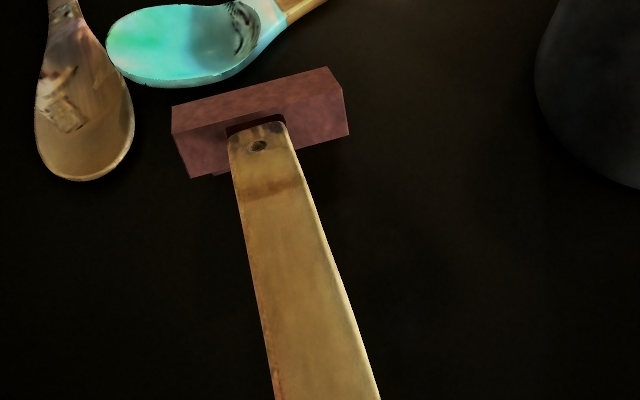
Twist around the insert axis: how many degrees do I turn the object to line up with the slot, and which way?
2.6°, clockwise
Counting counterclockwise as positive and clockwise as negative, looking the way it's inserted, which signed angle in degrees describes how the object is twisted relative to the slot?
2.6°
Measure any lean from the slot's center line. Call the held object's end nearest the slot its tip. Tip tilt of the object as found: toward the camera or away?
As found, the tip is tilted 1.9° toward the camera.
